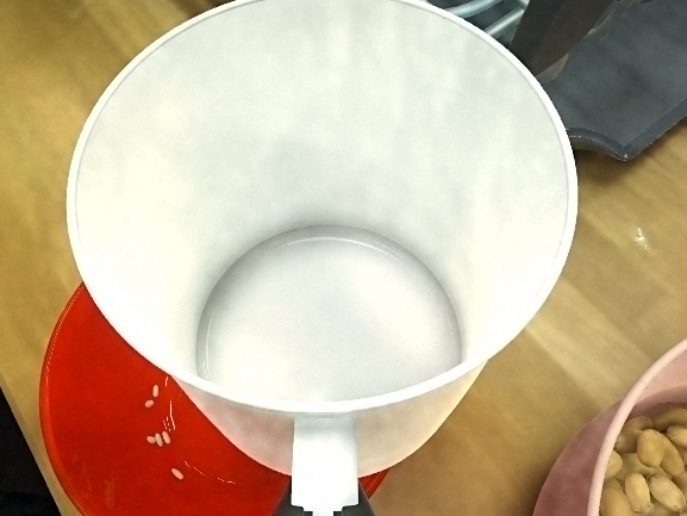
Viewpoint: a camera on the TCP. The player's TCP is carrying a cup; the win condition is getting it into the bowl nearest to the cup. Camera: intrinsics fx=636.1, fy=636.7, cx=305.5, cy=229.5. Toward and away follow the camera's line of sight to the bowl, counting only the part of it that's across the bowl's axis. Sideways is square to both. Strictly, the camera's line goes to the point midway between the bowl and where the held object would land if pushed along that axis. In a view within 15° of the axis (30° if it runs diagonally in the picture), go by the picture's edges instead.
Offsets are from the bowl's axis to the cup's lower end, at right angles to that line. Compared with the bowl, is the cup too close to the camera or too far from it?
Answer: Too close
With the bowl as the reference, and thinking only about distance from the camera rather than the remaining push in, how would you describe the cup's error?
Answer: Closer to the camera than the target
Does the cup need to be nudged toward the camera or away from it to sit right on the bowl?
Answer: Away from it
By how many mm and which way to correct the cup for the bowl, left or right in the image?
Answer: 28 mm left
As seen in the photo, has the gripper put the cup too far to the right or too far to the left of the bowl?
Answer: It has put it too far to the right.
